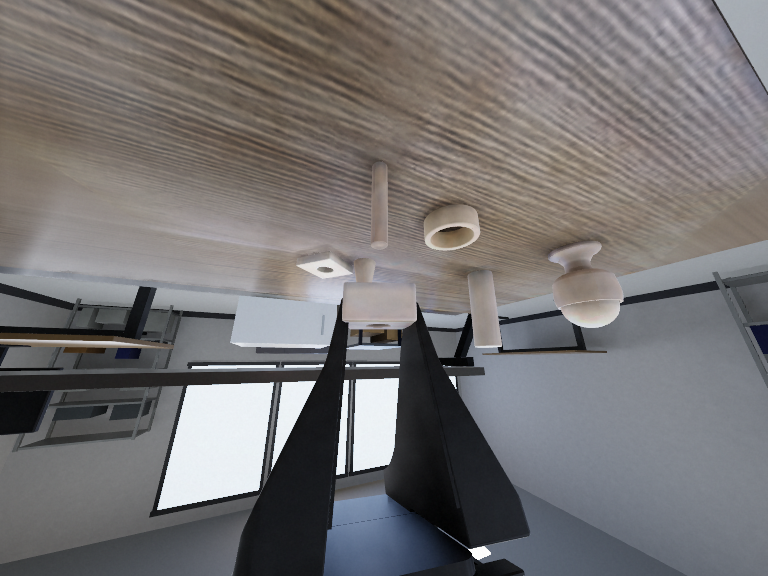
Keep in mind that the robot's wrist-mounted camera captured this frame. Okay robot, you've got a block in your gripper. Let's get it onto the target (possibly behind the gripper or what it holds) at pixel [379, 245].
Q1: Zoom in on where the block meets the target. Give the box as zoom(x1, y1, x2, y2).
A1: zoom(310, 220, 450, 360)
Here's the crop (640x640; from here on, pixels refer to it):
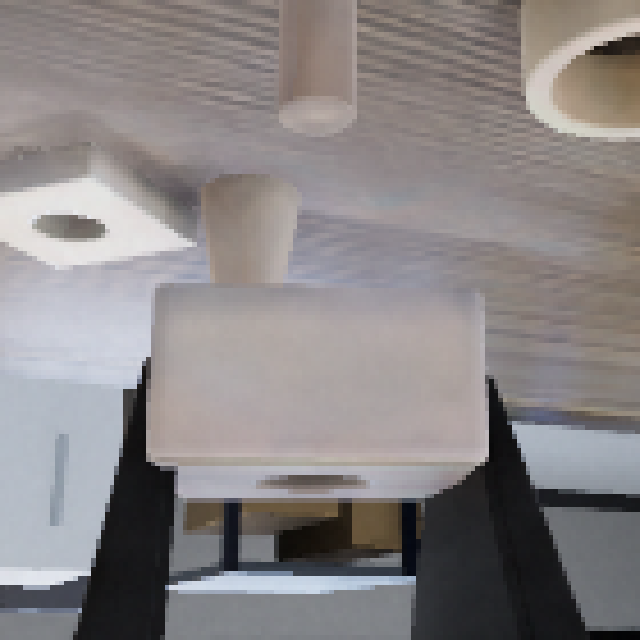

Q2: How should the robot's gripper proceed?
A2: It's lined up and straight, so push it straight on.

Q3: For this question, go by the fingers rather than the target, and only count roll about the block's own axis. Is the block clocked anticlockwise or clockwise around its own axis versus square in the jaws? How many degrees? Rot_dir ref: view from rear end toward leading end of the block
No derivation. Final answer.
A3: 10.1 deg anticlockwise

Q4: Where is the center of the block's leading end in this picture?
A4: [314, 328]

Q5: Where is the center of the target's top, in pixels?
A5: [316, 118]

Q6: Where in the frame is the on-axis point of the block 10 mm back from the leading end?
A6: [314, 425]

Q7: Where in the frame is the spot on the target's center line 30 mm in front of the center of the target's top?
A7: [315, 384]

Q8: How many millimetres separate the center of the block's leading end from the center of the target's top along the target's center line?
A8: 24.3 mm

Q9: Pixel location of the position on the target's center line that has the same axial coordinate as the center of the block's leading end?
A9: [315, 329]

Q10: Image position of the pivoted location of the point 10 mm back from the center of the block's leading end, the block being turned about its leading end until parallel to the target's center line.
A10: [314, 424]

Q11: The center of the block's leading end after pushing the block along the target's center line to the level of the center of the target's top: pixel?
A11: [315, 116]
